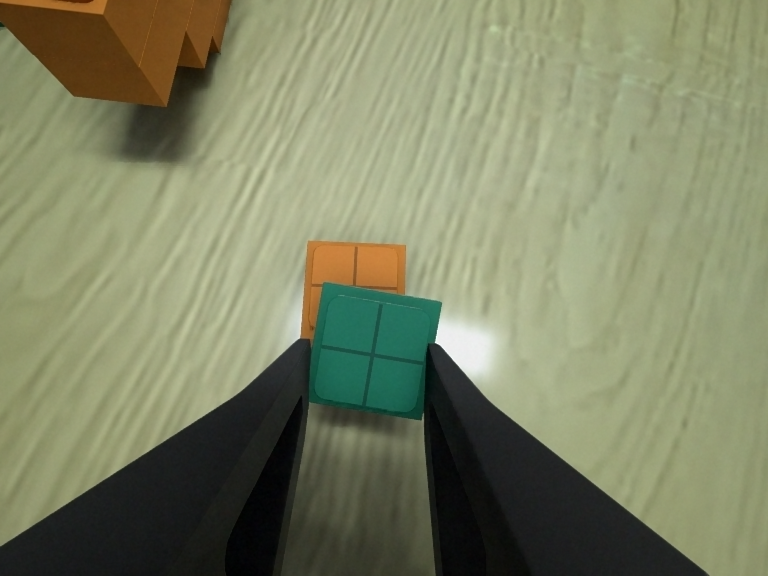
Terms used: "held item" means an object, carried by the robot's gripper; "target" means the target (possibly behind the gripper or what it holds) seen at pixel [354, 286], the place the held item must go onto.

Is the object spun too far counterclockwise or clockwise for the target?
Clockwise
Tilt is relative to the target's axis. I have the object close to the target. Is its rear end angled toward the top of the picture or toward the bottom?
Bottom
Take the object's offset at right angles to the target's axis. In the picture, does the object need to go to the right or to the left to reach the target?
It needs to go to the left.
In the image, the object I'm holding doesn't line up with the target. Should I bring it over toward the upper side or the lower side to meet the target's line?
upper
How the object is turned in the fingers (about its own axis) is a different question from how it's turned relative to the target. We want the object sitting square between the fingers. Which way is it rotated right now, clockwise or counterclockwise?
Right now it's rotated clockwise, by 7°.
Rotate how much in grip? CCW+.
+7°
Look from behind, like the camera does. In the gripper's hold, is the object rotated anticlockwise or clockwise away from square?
It's rotated clockwise by 7 degrees.
